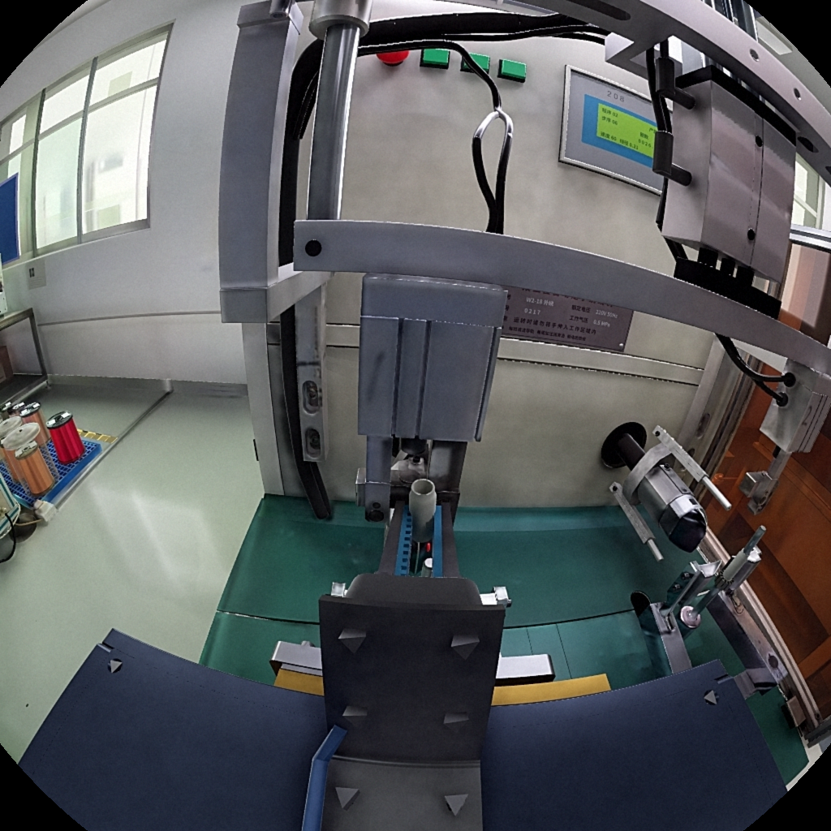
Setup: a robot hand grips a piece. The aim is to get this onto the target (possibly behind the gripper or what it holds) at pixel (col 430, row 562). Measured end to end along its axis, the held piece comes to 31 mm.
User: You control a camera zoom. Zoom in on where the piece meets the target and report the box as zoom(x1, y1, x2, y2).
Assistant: zoom(340, 460, 460, 580)
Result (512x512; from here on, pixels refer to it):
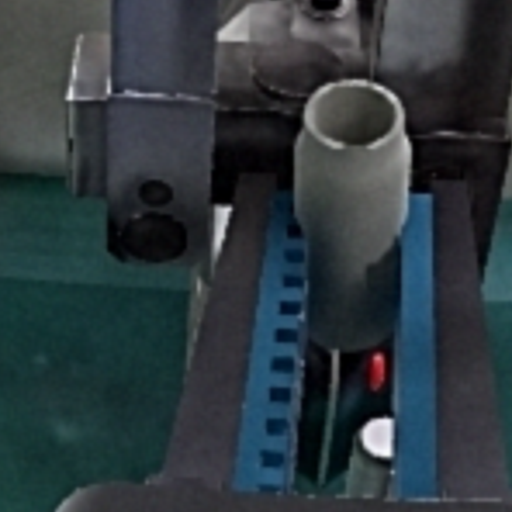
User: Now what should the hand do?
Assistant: Swing the piece's tail end 4° to the right and 6° away from the viewer, pivoting on its lower end. Move the piece 6.6 mm to the right. Then push it straight on.
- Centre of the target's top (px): [387, 437]
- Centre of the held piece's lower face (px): [347, 313]
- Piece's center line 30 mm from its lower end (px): [353, 118]
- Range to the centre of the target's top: 18.4 cm
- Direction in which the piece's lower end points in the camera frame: [-0.01, 0.83, 0.56]
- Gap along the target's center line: 20.5 mm
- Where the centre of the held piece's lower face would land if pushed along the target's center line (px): [329, 431]
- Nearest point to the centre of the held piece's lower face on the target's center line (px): [409, 319]
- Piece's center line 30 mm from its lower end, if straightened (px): [378, 97]
